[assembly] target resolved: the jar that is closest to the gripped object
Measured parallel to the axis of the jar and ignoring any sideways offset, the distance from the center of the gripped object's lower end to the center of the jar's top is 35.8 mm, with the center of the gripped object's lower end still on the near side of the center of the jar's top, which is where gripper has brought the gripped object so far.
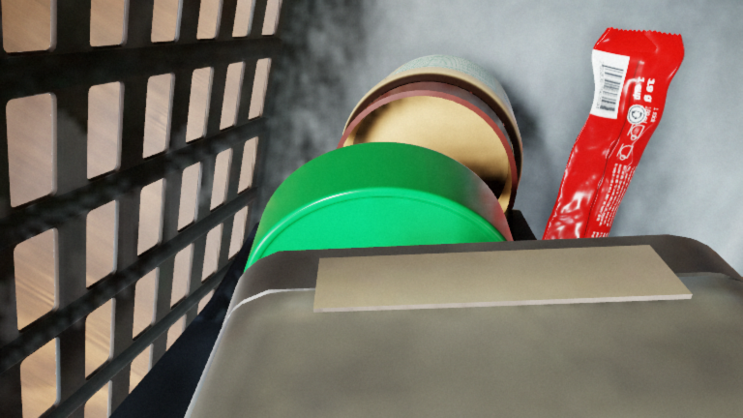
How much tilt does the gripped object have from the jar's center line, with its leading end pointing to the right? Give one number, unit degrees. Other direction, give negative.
-12
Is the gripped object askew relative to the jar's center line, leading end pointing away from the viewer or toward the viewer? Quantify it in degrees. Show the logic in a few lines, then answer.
Leading end at (382, 256)
10 mm back along its center line: (382, 280)
If it were straight, that would be at (376, 274)
The difference has a component of 4.3 px away from the viewer
At about 3.52 px/mm, that's 4.3 / 3.52 = 1.2 mm
Its tail end leans asin(1.2 / 10) = 7° that way, so its leading end points toward the viewer
Answer: Toward, 7°
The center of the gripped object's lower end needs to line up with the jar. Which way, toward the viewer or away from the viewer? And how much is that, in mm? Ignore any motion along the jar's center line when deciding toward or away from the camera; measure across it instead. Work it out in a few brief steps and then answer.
Leading end at (382, 256), jar at (421, 184)
Gap along the axis ≈ 35.8 mm
Pushed straight on, it lands at (401, 207)
Its miss has a component of 28.2 px away from the viewer
Scale that way ≈ 2.89 px/mm
Offset = 28.2 / 2.89 = 9.8 mm
Answer: Toward, 9.8 mm
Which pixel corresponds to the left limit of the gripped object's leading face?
(258, 229)
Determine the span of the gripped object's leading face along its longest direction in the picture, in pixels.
252 px
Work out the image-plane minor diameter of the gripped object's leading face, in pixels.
203 px
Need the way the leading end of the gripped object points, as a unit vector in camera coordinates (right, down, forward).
[0.02, -0.53, 0.85]
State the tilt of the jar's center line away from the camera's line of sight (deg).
20°
